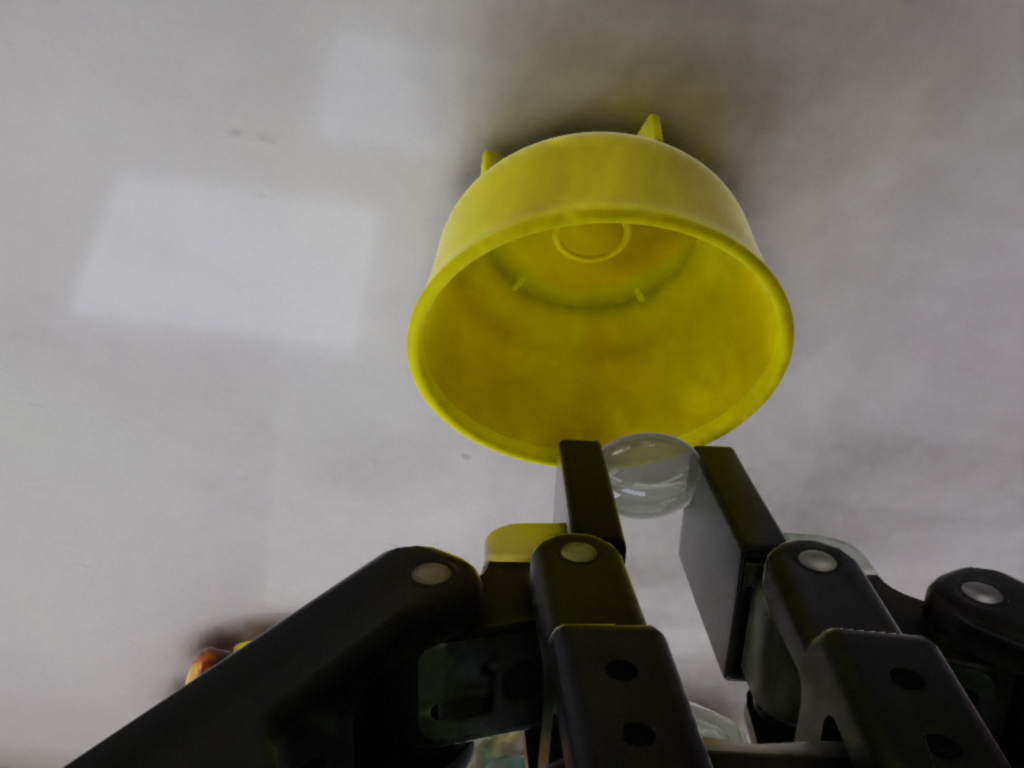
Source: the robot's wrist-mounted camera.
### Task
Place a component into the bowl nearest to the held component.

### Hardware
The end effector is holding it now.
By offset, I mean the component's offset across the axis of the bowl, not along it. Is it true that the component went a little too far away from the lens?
Yes
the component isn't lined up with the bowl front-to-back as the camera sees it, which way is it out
back, away from the camera
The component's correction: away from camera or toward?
Toward the camera.
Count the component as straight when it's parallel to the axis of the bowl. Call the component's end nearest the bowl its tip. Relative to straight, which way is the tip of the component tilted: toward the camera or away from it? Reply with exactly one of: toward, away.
away
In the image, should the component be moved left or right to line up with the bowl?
Left
